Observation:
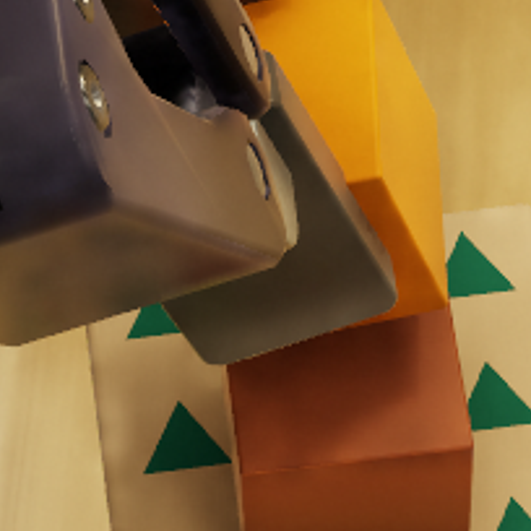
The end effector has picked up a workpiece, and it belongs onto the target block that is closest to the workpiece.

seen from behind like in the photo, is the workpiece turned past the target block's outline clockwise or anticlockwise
clockwise

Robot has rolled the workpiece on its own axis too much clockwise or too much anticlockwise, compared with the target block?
clockwise

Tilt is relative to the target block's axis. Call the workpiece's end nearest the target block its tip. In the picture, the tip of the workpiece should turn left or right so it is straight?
left

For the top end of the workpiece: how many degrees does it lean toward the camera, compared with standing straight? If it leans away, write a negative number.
-2.2°

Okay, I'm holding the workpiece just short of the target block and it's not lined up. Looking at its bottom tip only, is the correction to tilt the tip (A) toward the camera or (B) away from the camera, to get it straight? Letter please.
B

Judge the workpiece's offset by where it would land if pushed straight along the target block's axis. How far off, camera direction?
12.3 mm too far from the camera.

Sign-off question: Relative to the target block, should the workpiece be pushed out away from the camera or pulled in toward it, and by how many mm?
In toward the camera, 12.3 mm

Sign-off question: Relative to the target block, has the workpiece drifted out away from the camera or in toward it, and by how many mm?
Out away from the camera, 12.3 mm

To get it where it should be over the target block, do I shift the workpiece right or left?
right
